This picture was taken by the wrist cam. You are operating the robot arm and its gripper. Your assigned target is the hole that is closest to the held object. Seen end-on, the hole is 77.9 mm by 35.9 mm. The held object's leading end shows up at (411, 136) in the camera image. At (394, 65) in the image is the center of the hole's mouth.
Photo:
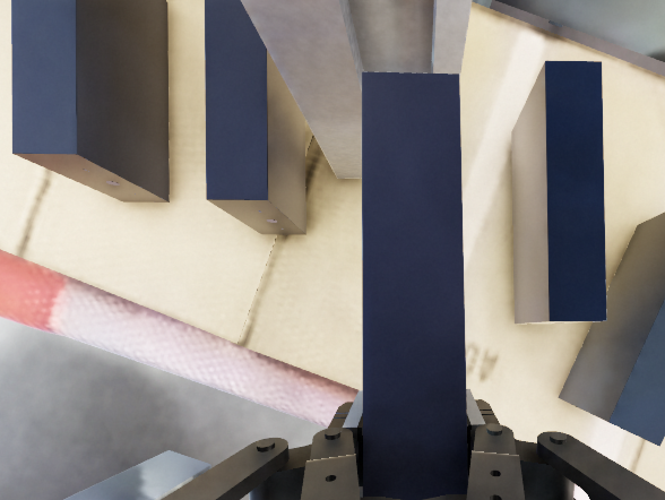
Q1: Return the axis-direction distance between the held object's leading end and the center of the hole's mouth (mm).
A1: 33.1 mm

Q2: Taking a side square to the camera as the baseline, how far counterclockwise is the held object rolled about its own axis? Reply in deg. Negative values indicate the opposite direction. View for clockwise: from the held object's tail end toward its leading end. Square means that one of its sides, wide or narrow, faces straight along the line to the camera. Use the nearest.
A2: 0

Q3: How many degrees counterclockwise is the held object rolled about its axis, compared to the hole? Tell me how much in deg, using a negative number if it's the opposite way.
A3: -1

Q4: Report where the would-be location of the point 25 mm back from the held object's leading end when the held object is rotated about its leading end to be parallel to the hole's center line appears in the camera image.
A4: (412, 191)

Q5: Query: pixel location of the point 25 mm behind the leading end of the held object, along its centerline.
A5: (412, 190)

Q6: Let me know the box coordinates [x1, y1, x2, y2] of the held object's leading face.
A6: [361, 70, 459, 177]

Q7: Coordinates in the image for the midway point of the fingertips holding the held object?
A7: (415, 416)

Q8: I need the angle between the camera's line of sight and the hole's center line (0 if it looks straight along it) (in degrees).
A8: 53°

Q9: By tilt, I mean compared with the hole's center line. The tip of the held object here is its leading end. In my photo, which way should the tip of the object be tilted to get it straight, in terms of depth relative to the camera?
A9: Toward the camera

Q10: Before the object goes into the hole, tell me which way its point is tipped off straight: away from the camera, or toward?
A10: Away

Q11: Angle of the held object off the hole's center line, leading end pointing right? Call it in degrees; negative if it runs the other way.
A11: 0

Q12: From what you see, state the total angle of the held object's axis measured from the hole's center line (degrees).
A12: 3°
